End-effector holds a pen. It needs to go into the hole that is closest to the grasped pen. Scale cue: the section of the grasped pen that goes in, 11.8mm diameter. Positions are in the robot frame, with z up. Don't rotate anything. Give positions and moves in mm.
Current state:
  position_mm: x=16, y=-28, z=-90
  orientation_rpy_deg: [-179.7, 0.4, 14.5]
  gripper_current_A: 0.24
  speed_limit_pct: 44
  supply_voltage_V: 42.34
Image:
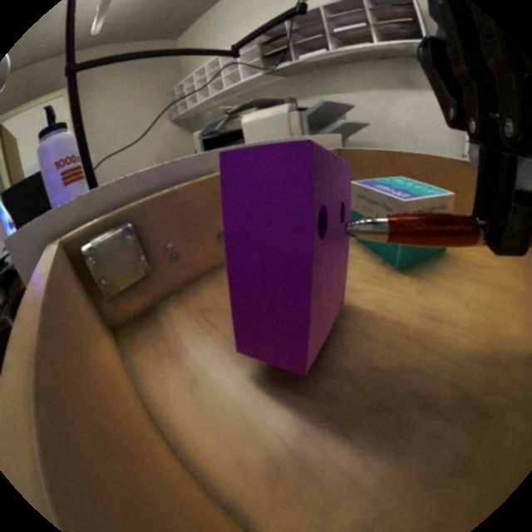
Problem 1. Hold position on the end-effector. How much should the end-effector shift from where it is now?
x=0, y=0, z=0
